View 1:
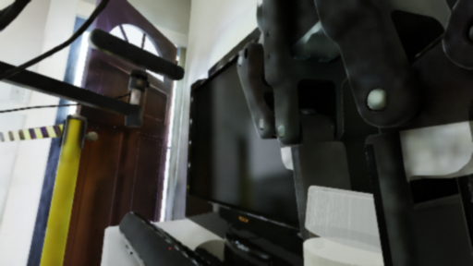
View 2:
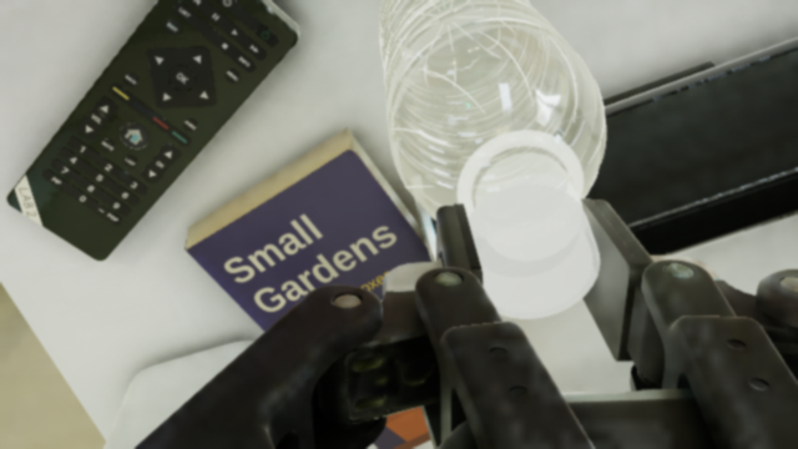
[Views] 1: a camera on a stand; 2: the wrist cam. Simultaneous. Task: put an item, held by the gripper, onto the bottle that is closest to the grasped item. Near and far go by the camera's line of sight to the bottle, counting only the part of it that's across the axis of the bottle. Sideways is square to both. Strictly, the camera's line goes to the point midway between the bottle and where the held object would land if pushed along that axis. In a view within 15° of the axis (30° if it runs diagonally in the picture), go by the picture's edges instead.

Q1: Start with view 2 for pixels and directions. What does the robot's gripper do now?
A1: Swing the item's tail end 4 degrees right and 5 degrees closer to the camera, pivoting on its leading end. Move the item 3 mm right and 1 mm closer to the camera. Then push it straight on.
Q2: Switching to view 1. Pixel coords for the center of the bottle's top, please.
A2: (343, 248)
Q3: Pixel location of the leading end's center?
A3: (355, 237)
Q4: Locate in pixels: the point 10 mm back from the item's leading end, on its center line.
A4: (356, 203)
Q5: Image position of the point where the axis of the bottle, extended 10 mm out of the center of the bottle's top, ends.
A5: (341, 214)
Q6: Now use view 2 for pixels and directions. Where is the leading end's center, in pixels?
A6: (524, 235)
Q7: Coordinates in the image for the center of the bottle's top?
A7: (532, 218)
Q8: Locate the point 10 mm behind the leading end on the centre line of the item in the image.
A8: (531, 263)
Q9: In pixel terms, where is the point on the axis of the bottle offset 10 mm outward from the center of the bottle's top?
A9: (542, 241)
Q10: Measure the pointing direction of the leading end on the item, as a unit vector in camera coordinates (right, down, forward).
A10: [-0.02, -0.60, 0.80]
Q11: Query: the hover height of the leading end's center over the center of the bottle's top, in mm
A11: 4
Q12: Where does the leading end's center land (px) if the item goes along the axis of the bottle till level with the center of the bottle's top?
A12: (521, 227)
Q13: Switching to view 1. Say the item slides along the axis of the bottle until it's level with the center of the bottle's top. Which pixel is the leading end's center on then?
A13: (356, 251)
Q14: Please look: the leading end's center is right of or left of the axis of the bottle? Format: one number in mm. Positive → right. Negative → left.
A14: +3
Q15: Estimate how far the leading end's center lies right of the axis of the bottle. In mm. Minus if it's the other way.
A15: +3
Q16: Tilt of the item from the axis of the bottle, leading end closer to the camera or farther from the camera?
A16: Closer
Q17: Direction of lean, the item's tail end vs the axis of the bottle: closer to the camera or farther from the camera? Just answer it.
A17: Farther
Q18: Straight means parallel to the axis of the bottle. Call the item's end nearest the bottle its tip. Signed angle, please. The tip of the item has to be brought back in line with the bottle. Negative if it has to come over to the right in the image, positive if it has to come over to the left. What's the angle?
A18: -6°
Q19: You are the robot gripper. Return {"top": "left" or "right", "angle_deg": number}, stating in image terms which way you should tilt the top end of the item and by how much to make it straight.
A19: {"top": "left", "angle_deg": 6}
